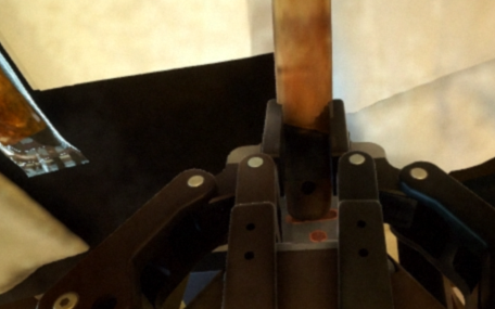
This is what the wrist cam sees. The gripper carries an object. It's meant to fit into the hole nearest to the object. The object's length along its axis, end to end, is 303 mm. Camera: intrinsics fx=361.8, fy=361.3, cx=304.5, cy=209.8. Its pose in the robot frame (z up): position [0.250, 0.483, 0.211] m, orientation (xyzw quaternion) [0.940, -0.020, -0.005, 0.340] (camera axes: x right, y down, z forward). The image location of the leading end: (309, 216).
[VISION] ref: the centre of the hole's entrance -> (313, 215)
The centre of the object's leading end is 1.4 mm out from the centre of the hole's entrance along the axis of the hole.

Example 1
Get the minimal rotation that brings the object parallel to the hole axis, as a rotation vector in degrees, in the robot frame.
[1, 0, 0]

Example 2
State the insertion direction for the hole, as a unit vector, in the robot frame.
[0.00, -1.00, 0.00]

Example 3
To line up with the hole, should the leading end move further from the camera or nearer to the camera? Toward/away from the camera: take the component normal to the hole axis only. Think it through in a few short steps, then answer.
Leading end at (309, 216), hole at (313, 215)
Gap along the axis ≈ 1.4 mm
Pushed straight in, it lands at (309, 218)
Its miss has a component of 2.8 px nearer to the camera
Scale that way ≈ 1.26 px/mm
Offset = 2.8 / 1.26 = 2.2 mm
Answer: further

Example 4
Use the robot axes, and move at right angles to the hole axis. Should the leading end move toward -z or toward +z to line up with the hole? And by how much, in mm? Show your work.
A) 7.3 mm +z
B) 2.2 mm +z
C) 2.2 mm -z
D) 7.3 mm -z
Move to the right ≈ 2.5 mm, along [1.00, 0.00, -0.01]
Move further from the camera ≈ 2.2 mm, along [-0.01, 0.00, -1.00]
z: 2.5 × -0.01 + 2.2 × -1.0 = -2.2 mm
Answer: C
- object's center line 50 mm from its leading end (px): (305, 126)
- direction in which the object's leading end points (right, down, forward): [0.04, 0.78, 0.62]
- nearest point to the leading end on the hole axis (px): (313, 213)
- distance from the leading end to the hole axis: 3.4 mm
